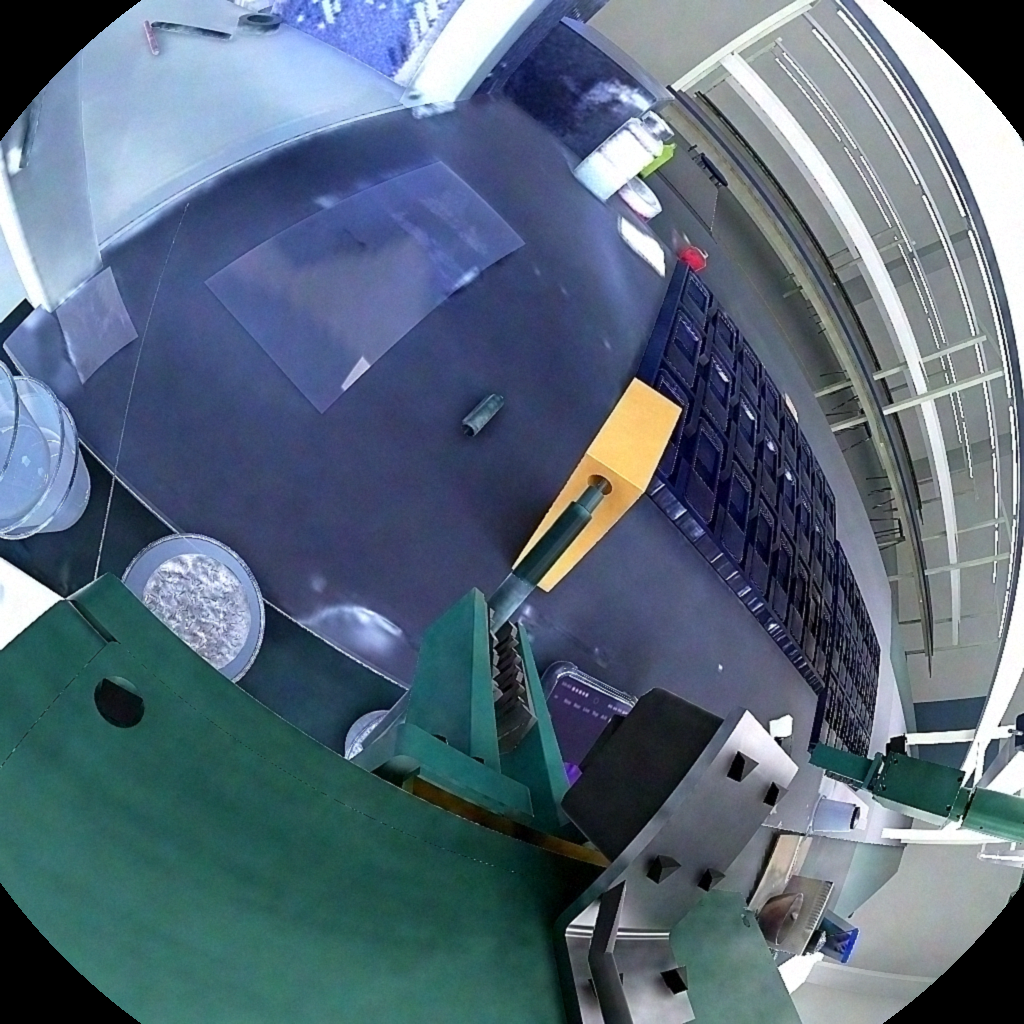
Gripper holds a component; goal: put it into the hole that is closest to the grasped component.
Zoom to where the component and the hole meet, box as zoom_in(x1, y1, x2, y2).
zoom_in(530, 430, 690, 590)
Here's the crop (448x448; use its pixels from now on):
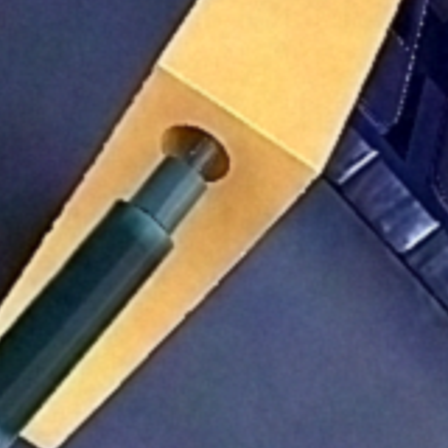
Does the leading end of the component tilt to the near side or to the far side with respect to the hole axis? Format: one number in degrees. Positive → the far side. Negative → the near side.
-21
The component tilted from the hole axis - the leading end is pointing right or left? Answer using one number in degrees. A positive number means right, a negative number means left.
8
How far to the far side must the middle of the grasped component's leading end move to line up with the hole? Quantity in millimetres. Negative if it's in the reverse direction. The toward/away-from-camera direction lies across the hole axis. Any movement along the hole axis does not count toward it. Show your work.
Leading end at [212, 141], hole at [194, 153]
Gap along the axis ≈ 5.1 mm
Pushed straight in, it lands at [227, 115]
Its miss has a component of 49.8 px to the near side
Scale that way ≈ 5.12 px/mm
Offset = 49.8 / 5.12 = 9.7 mm
Answer: 9.7
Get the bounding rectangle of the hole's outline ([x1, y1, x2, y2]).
[160, 124, 230, 181]
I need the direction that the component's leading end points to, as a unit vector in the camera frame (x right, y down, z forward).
[0.65, -0.74, 0.16]
